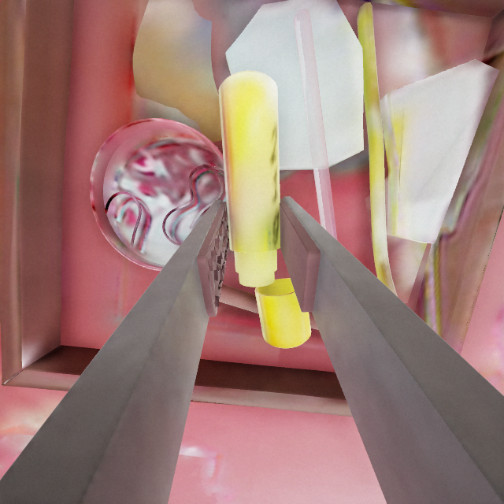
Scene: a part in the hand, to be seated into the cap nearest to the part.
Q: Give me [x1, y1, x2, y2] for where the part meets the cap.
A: [160, 130, 390, 360]
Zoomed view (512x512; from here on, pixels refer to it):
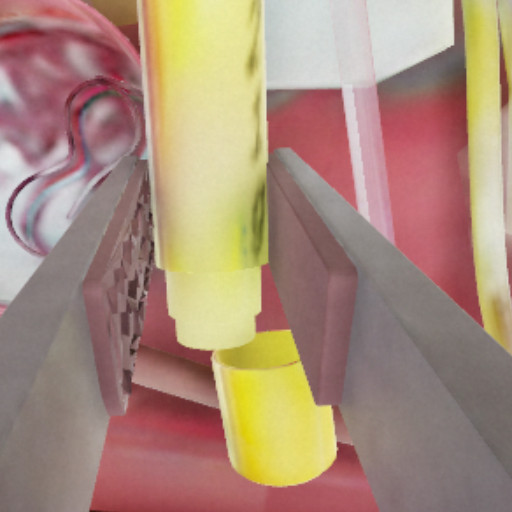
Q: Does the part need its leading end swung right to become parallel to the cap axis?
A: yes
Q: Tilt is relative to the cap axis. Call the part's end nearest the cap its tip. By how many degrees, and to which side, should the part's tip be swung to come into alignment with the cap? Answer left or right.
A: 7 degrees, right
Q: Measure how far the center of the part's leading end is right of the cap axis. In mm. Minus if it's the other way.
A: -10.3
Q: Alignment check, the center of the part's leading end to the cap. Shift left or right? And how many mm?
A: right, 10.3 mm
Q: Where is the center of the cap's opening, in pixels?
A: (266, 348)
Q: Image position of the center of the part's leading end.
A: (216, 335)
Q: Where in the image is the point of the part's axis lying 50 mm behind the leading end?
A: (204, 94)
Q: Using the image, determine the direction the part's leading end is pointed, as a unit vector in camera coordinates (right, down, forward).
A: [0.05, 0.98, 0.19]
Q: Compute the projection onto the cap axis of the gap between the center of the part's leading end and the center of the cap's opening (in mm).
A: 4.5 mm
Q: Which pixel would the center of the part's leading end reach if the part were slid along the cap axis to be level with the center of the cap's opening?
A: (219, 355)
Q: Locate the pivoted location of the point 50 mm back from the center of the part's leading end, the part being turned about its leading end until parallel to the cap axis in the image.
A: (174, 99)
